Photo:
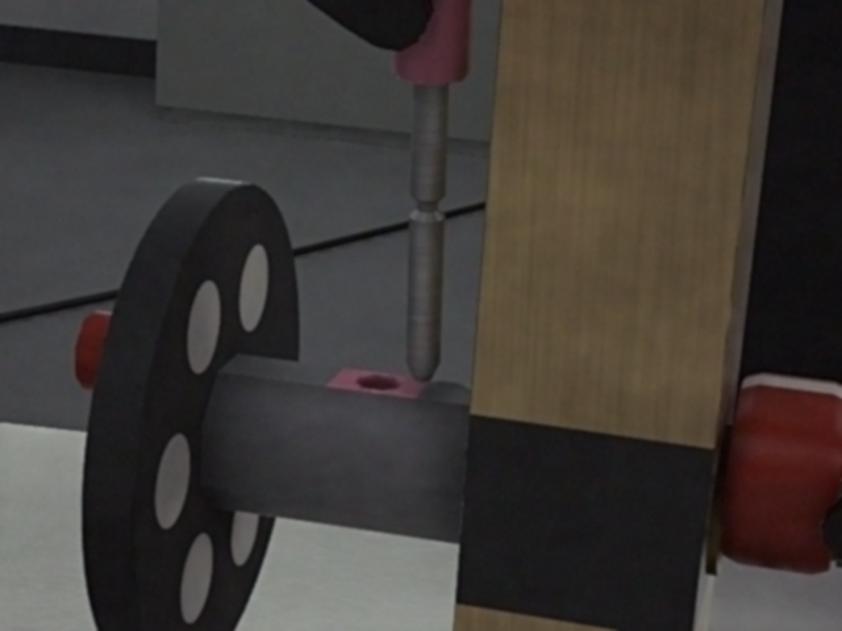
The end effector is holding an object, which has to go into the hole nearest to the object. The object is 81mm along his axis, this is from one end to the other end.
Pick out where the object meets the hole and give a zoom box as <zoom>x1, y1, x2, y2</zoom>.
<zoom>230, 160, 510, 440</zoom>
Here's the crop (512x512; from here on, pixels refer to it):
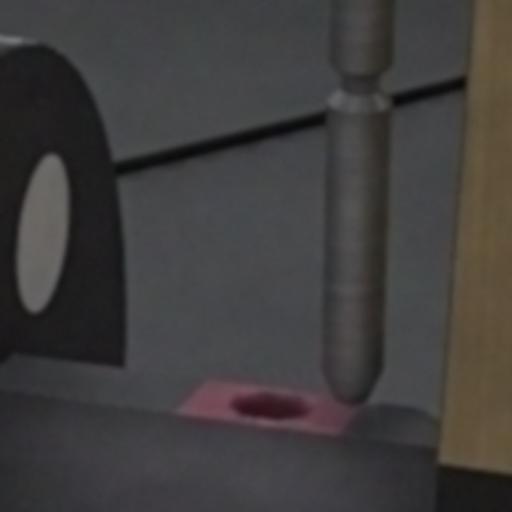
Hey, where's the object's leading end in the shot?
(351, 400)
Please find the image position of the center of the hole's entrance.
(271, 406)
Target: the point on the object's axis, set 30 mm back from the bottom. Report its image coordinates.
(359, 106)
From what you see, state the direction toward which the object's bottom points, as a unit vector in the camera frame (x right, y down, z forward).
[-0.03, 0.91, 0.41]
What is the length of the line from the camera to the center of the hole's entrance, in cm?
34.8 cm
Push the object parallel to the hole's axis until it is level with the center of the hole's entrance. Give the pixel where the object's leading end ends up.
(349, 424)
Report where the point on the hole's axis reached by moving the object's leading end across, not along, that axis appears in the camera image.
(273, 383)
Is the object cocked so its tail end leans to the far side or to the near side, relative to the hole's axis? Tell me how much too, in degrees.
near side, 7.1 degrees
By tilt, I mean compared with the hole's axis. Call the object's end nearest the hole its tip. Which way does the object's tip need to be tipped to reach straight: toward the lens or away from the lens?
Toward the lens, by 7.1°.
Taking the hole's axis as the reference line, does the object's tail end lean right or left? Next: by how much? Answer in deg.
left, 2.2 degrees
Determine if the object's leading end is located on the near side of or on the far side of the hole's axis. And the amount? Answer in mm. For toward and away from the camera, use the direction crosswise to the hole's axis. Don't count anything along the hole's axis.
near side, 3.6 mm
